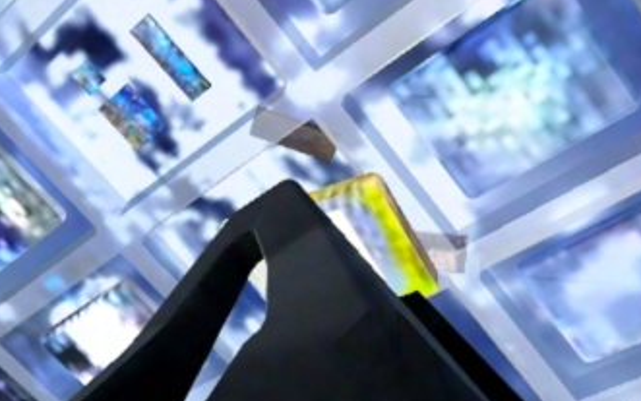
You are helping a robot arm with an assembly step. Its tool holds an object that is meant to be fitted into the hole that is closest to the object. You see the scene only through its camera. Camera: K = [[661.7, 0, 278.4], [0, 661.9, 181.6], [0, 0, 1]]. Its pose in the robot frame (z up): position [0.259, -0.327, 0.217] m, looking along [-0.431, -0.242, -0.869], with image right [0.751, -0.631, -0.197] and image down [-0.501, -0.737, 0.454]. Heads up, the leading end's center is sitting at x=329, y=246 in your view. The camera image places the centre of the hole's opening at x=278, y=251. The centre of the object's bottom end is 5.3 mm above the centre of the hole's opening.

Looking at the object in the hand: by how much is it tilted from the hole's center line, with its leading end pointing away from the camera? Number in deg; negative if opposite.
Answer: -11
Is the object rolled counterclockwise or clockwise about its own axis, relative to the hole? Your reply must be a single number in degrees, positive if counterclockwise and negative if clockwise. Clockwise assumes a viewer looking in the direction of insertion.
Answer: -11
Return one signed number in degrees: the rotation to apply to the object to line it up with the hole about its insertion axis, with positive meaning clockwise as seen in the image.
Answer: -11
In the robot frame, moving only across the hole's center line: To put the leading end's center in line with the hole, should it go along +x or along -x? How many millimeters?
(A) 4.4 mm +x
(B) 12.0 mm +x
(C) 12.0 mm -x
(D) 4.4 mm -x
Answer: C
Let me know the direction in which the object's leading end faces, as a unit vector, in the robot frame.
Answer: [0.13, 0.15, -0.98]
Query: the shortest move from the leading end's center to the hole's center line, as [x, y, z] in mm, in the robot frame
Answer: [-12.0, 2.2, 0.0]
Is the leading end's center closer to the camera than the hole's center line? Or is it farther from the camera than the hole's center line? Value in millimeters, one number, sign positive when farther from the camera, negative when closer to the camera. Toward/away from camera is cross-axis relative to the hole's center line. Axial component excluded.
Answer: -8.3
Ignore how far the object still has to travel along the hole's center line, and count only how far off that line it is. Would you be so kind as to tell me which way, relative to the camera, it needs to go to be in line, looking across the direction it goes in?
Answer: Away from the camera
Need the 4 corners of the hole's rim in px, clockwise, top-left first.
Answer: x=137, y=239, x=312, y=117, x=431, y=264, x=251, y=359
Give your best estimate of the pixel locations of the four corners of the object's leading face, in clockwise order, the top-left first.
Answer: x=219, y=218, x=378, y=166, x=441, y=273, x=289, y=309
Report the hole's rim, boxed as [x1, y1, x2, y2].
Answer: [137, 117, 431, 359]
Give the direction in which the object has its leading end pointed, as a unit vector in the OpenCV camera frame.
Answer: [0.20, -0.62, 0.76]
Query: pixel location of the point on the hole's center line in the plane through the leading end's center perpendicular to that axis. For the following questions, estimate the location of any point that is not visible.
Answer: x=272, y=266
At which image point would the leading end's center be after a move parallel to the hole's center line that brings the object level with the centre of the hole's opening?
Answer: x=332, y=231
